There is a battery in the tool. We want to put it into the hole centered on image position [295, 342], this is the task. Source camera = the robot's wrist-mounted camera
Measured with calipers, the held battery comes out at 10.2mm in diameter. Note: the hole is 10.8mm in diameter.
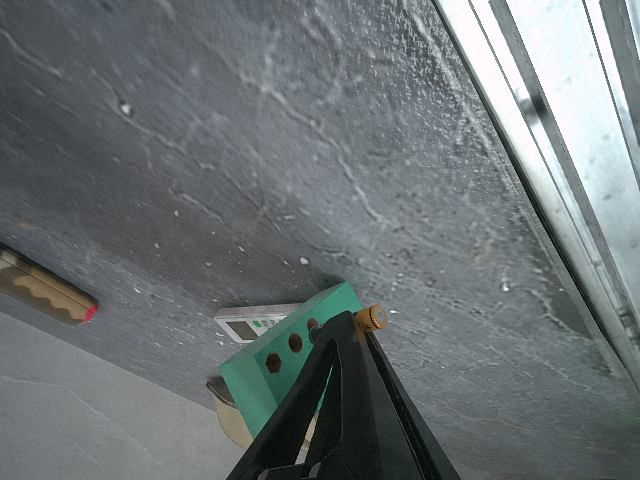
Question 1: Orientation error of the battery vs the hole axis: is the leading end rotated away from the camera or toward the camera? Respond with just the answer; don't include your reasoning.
Away
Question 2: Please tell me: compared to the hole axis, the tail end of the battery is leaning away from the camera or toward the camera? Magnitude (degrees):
Toward, 5°
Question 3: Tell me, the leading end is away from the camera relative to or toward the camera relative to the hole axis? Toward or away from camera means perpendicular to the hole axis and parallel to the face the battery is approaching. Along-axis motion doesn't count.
Toward
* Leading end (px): [314, 336]
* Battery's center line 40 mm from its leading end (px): [374, 317]
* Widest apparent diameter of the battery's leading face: 20 px
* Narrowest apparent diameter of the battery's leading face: 14 px
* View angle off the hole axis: 44°
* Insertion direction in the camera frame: [-0.72, 0.42, 0.55]
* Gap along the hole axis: 22.8 mm
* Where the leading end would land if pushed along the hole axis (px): [286, 345]
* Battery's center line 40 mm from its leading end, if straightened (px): [378, 317]
